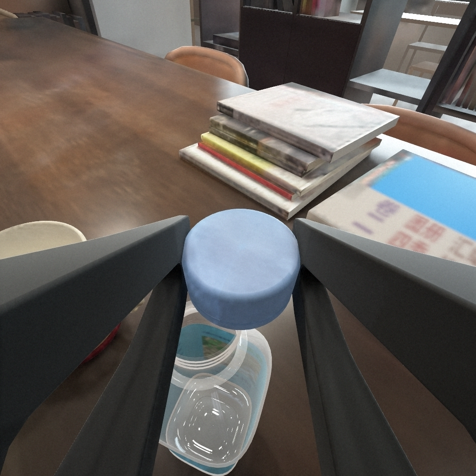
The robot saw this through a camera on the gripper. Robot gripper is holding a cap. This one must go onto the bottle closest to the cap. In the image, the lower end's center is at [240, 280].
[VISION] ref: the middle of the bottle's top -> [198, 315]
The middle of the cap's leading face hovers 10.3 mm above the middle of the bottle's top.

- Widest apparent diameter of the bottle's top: 91 px
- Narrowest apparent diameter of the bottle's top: 80 px
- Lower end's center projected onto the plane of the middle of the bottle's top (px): [238, 299]
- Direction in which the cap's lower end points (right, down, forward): [-0.02, 0.66, 0.75]
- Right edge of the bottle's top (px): [243, 314]
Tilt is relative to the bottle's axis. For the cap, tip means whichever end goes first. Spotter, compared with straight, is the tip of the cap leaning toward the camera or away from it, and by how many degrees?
Away from the camera, 3°
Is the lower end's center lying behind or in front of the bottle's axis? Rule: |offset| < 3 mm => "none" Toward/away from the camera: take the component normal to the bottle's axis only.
Behind
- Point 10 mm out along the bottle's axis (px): [197, 298]
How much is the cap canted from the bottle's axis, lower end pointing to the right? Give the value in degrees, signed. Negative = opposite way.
2
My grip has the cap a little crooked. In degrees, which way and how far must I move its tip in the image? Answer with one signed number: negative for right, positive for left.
2°
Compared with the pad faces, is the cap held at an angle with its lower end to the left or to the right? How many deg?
0°
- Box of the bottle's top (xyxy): [153, 279, 242, 361]
